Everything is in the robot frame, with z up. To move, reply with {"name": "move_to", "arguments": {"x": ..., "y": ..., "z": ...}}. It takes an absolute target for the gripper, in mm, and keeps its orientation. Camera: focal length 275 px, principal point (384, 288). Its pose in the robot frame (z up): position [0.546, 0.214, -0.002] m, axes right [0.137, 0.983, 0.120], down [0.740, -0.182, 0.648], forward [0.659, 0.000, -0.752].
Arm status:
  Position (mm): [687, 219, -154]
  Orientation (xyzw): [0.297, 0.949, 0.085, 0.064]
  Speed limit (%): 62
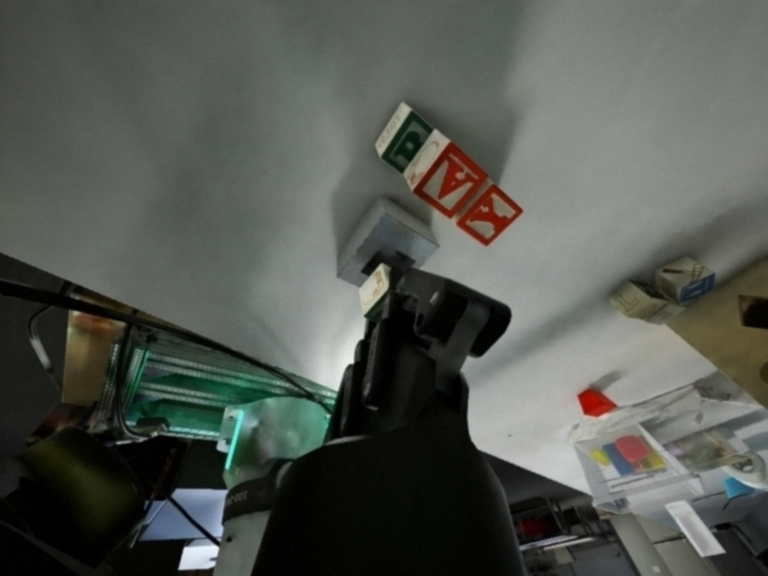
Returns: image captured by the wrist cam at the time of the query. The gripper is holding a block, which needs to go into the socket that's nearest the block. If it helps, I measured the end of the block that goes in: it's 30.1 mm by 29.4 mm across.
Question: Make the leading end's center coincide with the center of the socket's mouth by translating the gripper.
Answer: {"name": "move_to", "arguments": {"x": 678, "y": 224, "z": -164}}

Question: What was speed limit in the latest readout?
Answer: 62%

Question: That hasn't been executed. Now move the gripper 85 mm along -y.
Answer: {"name": "move_to", "arguments": {"x": 687, "y": 134, "z": -154}}
